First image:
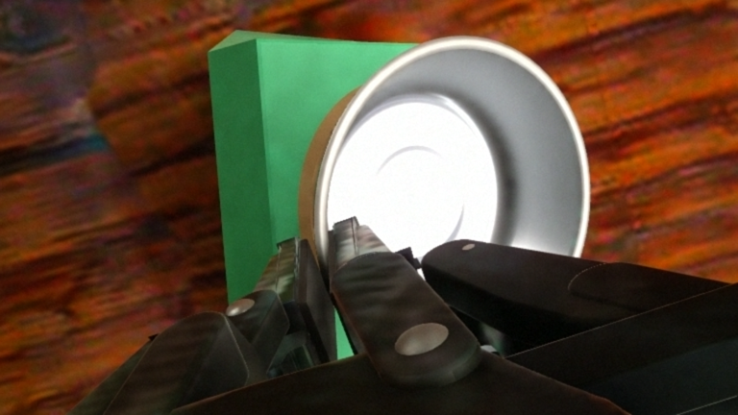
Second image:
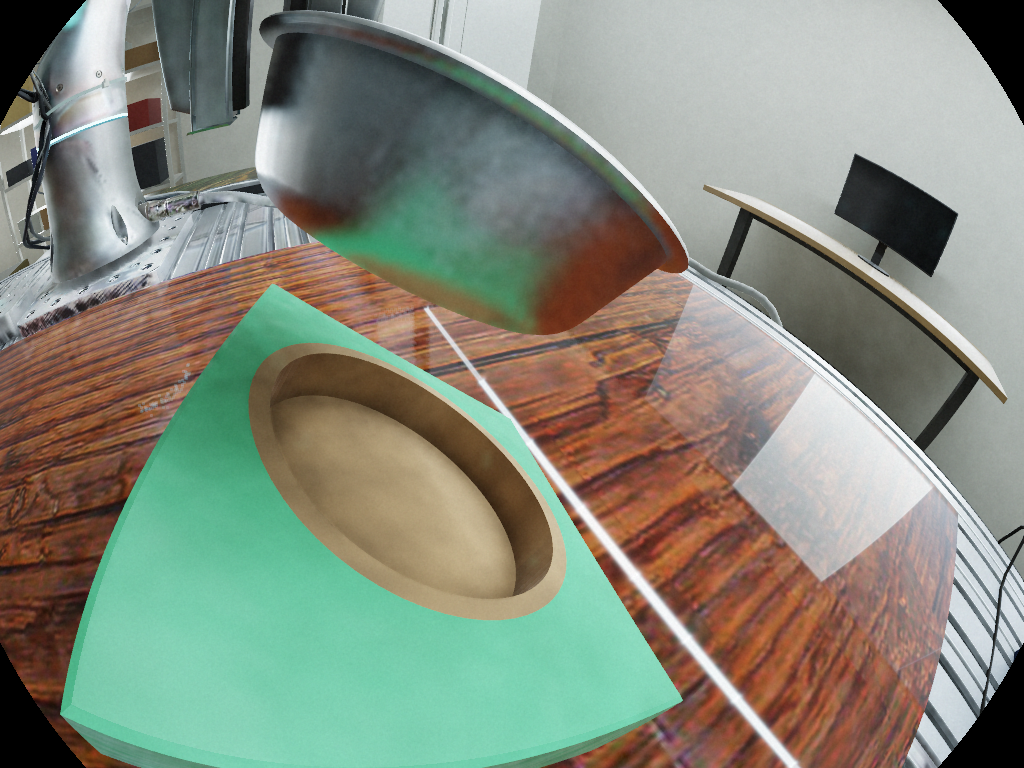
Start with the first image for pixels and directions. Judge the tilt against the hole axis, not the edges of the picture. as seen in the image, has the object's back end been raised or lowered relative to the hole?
it's been lowered.

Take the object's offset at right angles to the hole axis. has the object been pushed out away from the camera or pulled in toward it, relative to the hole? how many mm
pulled in toward the camera, 25.4 mm

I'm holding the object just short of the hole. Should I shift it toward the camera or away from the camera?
I should shift it away from the camera.

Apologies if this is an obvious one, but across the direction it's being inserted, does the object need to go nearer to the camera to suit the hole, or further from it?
further

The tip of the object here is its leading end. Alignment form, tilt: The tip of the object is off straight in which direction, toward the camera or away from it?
The tip is off straight by 8° away from the camera.

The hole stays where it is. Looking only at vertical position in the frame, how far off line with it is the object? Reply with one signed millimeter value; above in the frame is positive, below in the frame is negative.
+1.6 mm

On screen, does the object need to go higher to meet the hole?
No

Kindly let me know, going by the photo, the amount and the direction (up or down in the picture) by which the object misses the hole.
Up, 1.6 mm
